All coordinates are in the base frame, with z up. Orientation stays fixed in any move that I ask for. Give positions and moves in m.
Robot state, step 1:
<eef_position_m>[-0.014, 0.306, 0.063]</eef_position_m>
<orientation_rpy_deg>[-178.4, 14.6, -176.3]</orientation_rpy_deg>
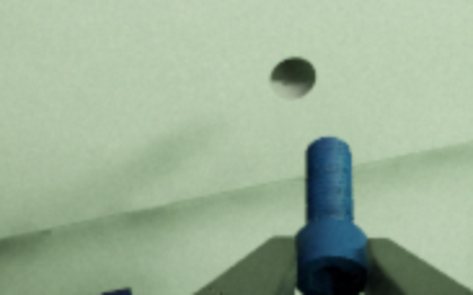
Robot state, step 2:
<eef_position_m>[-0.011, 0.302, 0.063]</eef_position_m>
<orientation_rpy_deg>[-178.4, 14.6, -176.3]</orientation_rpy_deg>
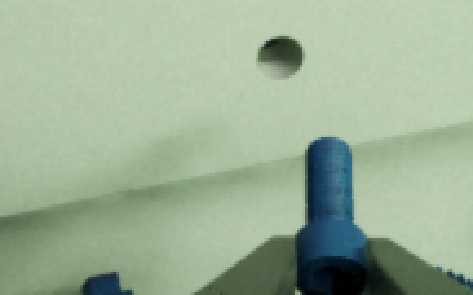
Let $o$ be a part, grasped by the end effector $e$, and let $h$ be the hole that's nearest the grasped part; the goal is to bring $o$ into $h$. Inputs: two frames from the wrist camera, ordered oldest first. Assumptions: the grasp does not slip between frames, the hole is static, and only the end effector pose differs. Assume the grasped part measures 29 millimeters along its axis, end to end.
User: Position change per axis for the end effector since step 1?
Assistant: [0.003, -0.004, 0.000]

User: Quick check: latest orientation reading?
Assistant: [-178.4, 14.6, -176.3]
